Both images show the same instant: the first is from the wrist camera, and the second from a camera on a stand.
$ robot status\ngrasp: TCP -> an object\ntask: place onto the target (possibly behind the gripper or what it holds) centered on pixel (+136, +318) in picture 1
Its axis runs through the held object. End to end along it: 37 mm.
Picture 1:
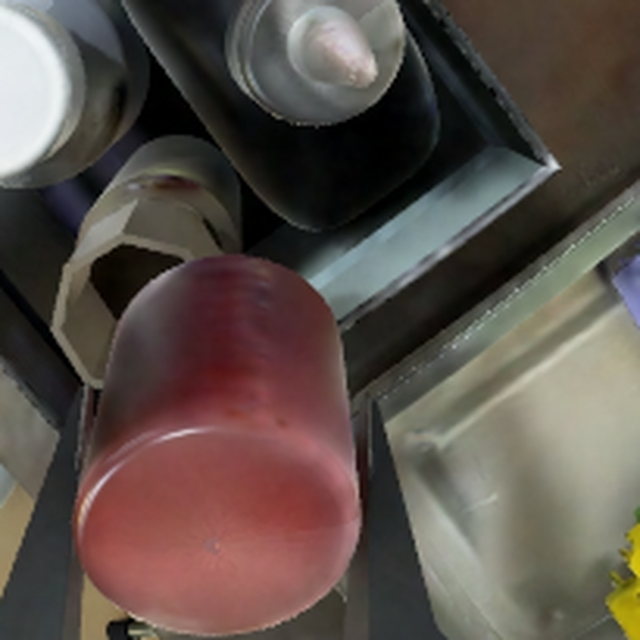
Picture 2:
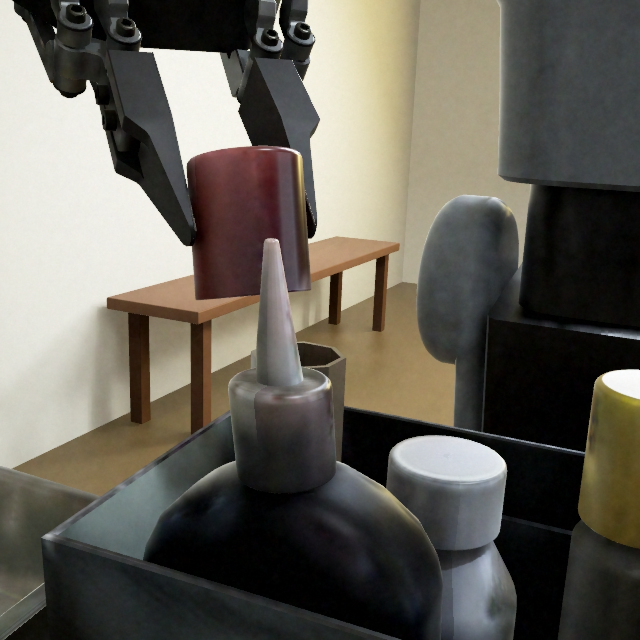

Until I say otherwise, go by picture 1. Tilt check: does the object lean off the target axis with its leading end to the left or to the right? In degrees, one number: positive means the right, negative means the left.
-3
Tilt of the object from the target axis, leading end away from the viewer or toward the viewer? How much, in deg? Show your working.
If it were straight, the object would be seen about 18° from end-on
It's seen about 32° from end-on
Its back end leans 32 - 18 = 14° away from the viewer, so its leading end points toward the viewer
So: Toward, 14°
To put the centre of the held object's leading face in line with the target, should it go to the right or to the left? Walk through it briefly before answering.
Leading end at (226, 358), target at (136, 318)
Gap along the axis ≈ 17.7 mm
Pushed straight on, it lands at (226, 321)
Its miss has a component of 90.1 px to the right
Scale that way ≈ 6.62 px/mm
Offset = 90.1 / 6.62 = 13.6 mm
So: Left
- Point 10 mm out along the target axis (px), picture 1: (129, 337)
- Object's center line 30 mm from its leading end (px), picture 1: (225, 501)
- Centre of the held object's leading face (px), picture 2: (254, 295)
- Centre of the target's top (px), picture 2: (298, 354)
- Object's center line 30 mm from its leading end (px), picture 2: (243, 181)
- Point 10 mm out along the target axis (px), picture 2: (299, 319)
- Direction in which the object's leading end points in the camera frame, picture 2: [0.09, 1.00, 0.04]
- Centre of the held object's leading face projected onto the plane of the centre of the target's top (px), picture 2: (253, 359)
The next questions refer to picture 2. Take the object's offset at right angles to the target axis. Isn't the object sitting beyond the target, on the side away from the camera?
No
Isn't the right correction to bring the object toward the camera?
No
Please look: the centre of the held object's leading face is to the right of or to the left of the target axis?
Left
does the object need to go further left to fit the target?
no
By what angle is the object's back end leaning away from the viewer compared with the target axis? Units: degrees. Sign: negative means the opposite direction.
+12
